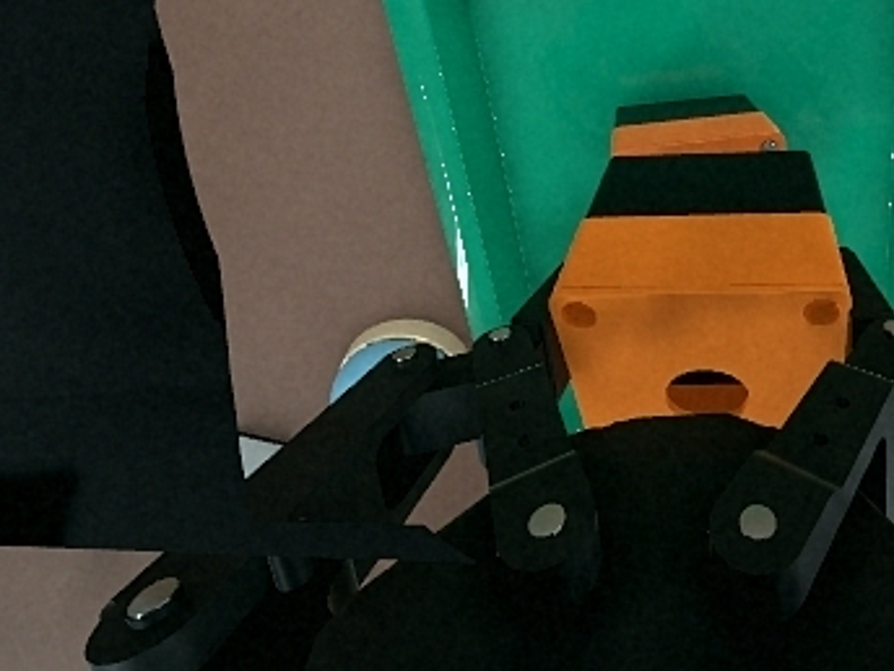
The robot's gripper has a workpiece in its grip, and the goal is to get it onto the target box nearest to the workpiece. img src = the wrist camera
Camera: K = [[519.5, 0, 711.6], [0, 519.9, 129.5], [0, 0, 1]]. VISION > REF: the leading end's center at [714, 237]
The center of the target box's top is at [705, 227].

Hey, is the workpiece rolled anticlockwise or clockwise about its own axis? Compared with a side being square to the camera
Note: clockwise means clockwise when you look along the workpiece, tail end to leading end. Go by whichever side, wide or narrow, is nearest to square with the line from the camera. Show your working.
Across its leading end, its midline runs from [622, 239] to [808, 235]
Square to the camera, that would run from [621, 232] to [807, 242]
So it's rolled about 5° anticlockwise
Answer: anticlockwise

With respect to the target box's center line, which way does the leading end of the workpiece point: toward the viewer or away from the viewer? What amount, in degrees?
toward, 7°

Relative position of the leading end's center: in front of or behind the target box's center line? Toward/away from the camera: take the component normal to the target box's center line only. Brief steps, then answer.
Leading end at [714, 237], target box at [705, 227]
Gap along the axis ≈ 21.8 mm
Pushed straight on, it lands at [705, 210]
Its miss has a component of 15.7 px toward the viewer
Scale that way ≈ 2.09 px/mm
Offset = 15.7 / 2.09 = 7.5 mm
Answer: in front

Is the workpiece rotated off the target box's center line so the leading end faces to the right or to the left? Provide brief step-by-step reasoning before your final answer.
Leading end at [714, 237]
50 mm back along its center line: [709, 351]
If it were straight, that would be at [743, 326]
The difference has a component of 40.4 px to the left
At about 3.44 px/mm, that's 40.4 / 3.44 = 11.7 mm
Its tail end leans asin(11.7 / 50) = 14° that way, so its leading end points to the right
Answer: right

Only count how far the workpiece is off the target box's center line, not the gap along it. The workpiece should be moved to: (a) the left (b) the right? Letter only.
a
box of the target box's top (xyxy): [608, 130, 788, 316]
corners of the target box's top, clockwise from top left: [608, 151], [786, 130], [788, 291], [631, 316]
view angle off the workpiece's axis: 41°
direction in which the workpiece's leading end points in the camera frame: [0.04, -0.49, 0.87]
